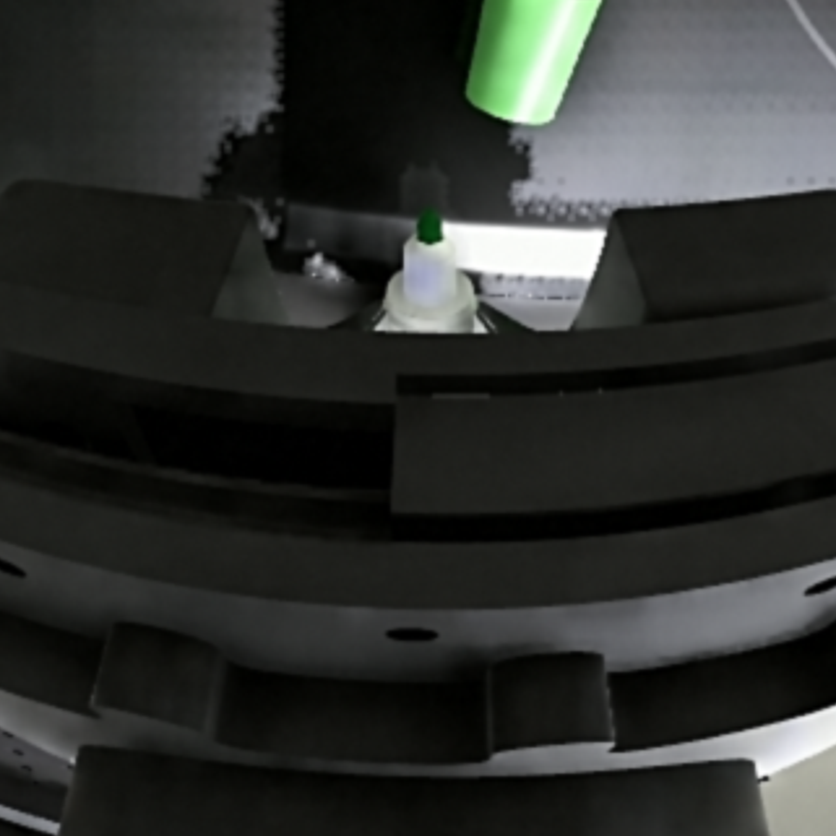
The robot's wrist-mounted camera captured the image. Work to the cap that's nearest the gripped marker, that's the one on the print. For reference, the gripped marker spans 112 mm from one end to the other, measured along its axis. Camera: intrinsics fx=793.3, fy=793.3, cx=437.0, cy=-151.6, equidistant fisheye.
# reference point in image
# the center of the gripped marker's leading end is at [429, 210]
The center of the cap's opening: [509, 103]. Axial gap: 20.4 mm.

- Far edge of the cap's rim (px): [512, 90]
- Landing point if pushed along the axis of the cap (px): [460, 105]

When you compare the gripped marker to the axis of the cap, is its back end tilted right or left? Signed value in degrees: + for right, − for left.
13
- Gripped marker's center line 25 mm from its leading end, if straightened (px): [395, 319]
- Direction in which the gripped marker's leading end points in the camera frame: [0.00, -0.98, -0.20]
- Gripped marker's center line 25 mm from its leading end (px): [430, 311]
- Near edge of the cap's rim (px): [506, 118]

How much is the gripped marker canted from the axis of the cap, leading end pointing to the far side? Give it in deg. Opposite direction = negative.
-10

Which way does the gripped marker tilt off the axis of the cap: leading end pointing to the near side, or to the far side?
Near side

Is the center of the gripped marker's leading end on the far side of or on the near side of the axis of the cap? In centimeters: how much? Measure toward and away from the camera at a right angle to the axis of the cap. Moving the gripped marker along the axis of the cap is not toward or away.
Near side, 0.75 cm

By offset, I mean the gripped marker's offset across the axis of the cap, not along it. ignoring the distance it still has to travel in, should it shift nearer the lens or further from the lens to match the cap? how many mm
further from the lens, 7.5 mm
